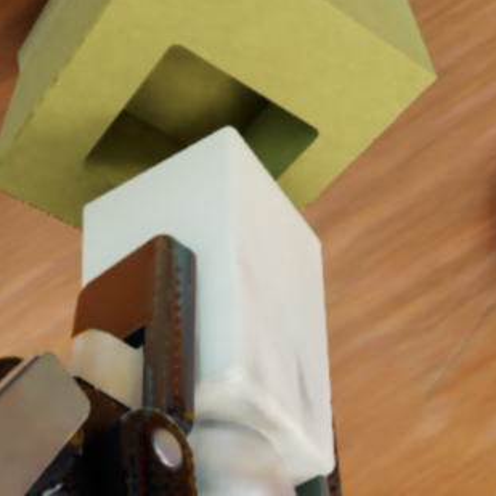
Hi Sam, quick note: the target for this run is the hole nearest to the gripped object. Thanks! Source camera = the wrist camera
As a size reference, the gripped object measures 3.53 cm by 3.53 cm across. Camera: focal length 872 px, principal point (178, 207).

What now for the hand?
Twist the gripped object 22° counterclockwise, as seen from its tail end. Move the gripped object 1.3 mm left and 9.1 mm closer to the camera. Then guide it straight in.
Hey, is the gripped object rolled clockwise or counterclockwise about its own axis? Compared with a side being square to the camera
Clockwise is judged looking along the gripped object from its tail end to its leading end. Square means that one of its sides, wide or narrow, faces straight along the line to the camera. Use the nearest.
counterclockwise
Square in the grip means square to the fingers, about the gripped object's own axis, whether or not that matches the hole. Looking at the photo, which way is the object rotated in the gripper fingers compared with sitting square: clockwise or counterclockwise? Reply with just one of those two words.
clockwise
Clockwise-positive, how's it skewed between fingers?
+9°
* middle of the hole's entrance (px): (198, 149)
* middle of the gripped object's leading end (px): (203, 223)
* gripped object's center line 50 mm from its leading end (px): (208, 424)
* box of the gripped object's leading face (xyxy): [80, 120, 322, 311]
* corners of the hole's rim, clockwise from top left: (174, 40), (322, 132), (218, 241), (78, 166)
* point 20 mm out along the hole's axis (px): (196, 211)
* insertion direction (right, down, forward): [0.03, -0.63, 0.77]
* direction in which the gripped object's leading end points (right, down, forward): [0.01, -0.61, 0.79]
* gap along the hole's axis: 12.9 mm
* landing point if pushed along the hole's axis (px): (203, 184)
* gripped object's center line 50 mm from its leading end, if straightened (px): (201, 429)
